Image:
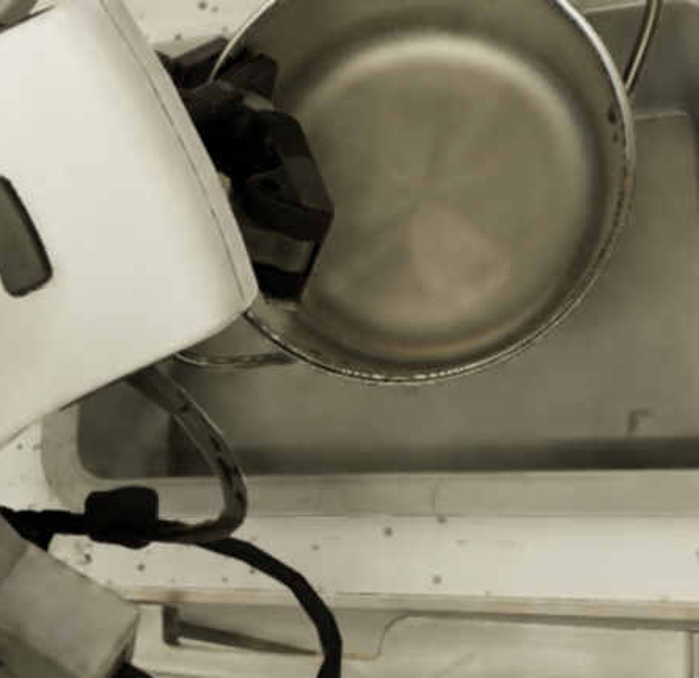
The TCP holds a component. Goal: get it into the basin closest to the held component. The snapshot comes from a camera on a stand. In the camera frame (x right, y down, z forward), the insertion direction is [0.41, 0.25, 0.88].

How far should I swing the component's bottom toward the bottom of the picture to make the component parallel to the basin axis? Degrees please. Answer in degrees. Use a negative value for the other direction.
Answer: 12.4
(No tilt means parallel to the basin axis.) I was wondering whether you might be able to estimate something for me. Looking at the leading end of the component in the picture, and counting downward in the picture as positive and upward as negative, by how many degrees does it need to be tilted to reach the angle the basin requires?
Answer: +12.4°
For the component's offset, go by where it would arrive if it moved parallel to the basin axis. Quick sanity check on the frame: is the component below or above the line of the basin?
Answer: Above
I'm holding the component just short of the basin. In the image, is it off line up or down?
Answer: up
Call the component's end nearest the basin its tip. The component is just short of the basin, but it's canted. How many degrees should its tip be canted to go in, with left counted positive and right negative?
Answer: -5.2°
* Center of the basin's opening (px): (378, 250)
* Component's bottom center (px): (420, 195)
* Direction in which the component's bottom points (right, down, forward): [0.32, 0.05, 0.95]
